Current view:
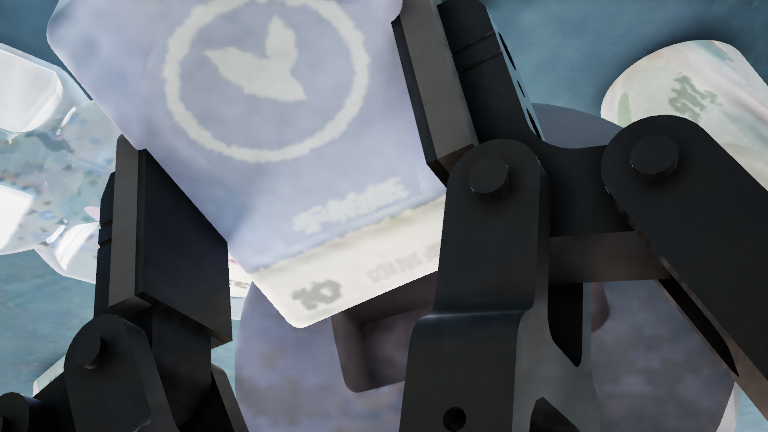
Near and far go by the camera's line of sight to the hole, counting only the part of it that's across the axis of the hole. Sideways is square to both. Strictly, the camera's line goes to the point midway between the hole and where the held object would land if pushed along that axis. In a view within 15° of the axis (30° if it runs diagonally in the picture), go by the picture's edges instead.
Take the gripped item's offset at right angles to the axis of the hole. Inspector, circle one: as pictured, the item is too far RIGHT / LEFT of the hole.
Left
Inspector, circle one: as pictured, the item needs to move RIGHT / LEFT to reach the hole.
Right
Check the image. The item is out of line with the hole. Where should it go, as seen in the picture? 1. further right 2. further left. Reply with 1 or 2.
1
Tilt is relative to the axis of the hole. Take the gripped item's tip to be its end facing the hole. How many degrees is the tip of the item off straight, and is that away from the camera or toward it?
20°, toward the camera
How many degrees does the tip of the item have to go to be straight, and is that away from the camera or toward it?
20°, away from the camera
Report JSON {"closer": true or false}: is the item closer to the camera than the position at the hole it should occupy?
{"closer": false}
